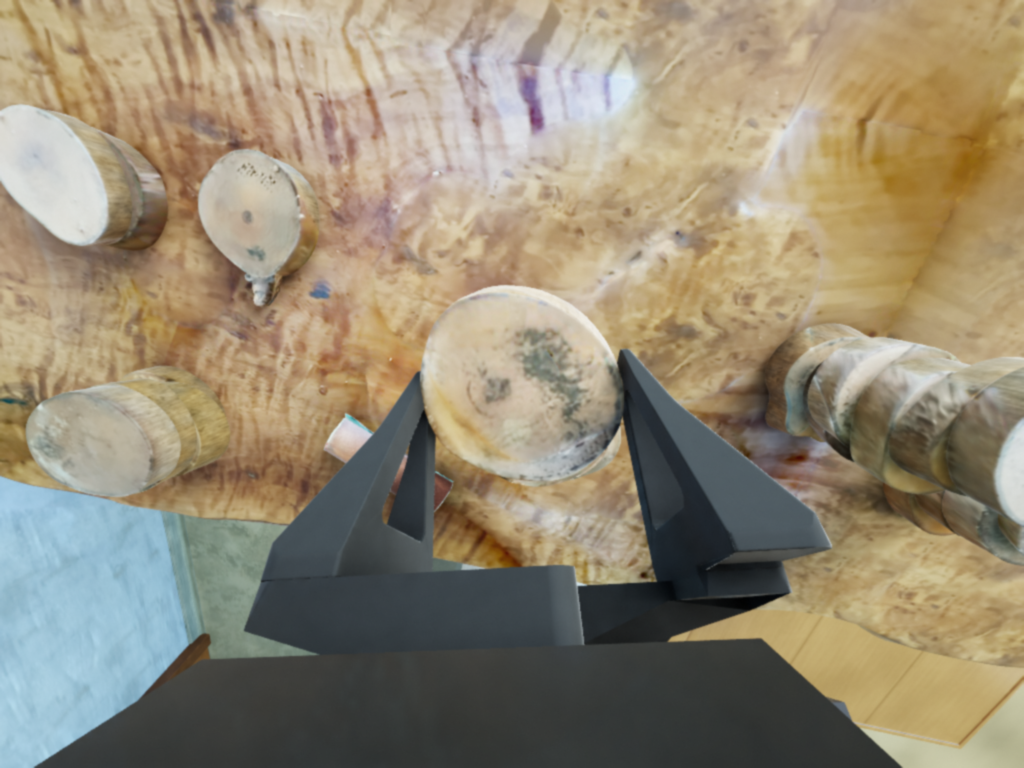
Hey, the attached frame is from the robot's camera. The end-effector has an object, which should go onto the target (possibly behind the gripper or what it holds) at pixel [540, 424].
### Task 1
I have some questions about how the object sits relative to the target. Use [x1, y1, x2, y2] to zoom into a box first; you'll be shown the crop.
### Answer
[310, 80, 770, 540]
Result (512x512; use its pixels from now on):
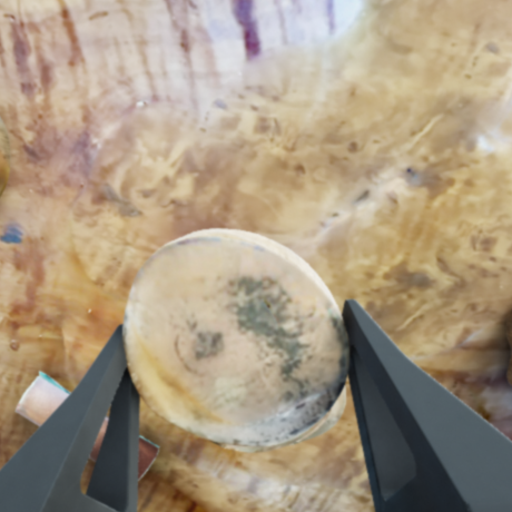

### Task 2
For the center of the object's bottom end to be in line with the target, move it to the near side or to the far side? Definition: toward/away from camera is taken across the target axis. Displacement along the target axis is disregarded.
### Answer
Far side

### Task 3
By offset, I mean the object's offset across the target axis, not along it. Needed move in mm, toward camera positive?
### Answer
-31.5 mm

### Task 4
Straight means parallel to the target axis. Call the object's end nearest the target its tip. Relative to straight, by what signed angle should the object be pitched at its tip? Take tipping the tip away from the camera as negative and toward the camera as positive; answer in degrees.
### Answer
-3°

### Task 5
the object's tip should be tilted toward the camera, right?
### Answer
no
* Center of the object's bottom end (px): (241, 327)
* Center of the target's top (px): (256, 383)
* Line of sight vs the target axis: 24 deg
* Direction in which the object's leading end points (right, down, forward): [0.03, -0.35, 0.94]
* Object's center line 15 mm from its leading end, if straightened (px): (240, 339)
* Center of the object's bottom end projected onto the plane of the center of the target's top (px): (241, 315)
